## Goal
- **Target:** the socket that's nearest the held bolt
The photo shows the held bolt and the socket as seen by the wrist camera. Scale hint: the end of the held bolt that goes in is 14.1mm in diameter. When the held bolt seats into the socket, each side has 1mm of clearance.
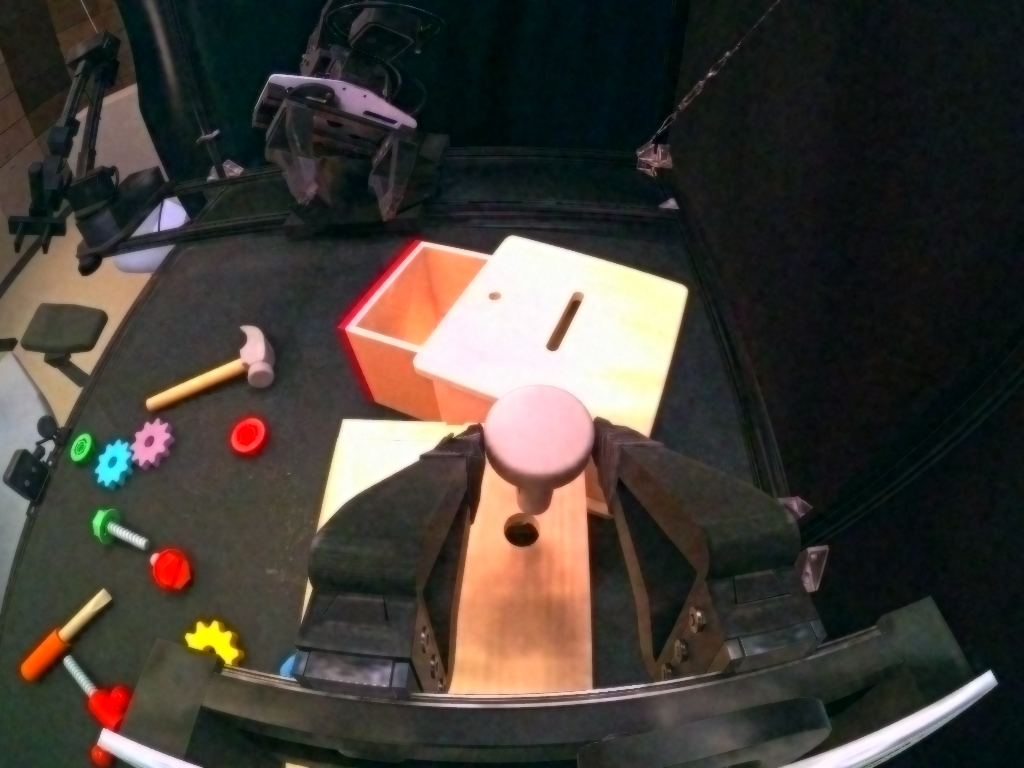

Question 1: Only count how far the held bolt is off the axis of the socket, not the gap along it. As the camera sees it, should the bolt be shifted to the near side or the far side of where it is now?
the near side
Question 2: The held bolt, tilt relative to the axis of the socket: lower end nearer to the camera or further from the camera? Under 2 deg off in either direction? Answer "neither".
neither
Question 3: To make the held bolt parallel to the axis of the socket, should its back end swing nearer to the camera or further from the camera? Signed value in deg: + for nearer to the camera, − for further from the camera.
1
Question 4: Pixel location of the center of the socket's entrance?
(522, 529)
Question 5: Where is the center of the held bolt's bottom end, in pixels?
(533, 500)
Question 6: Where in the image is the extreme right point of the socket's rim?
(540, 530)
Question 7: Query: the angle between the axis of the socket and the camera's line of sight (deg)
19
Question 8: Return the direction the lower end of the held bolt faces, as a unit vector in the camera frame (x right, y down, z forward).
[0.01, 0.61, 0.79]
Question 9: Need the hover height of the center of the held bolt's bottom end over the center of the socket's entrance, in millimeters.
26.2
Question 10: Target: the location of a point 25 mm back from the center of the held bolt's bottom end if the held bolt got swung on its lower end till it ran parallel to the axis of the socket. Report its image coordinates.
(536, 473)
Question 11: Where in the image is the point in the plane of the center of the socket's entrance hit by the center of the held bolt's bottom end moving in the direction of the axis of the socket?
(531, 522)
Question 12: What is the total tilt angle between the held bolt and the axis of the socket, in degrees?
1
